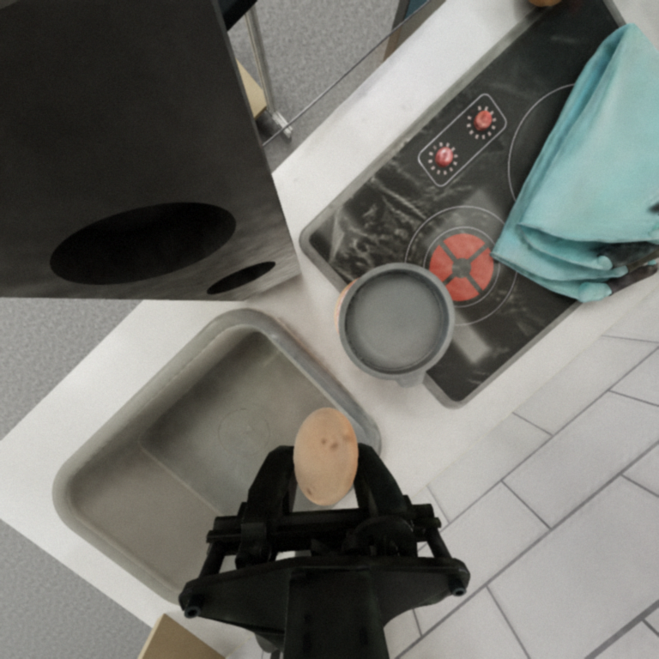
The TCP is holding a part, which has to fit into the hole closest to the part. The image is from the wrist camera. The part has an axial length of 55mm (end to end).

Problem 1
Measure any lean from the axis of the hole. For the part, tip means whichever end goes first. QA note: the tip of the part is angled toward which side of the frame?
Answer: Right

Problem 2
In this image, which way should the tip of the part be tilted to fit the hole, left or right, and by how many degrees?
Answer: Left, 27 degrees

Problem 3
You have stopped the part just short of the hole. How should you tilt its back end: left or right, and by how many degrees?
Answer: Right, 27°

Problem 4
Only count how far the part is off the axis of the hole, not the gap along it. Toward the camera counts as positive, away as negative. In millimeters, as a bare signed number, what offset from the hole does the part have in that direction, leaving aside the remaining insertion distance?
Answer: -10

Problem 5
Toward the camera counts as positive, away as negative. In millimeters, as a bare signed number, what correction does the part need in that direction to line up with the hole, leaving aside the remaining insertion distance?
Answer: 10

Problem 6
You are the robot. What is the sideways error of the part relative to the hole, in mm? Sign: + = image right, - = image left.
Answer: +7 mm
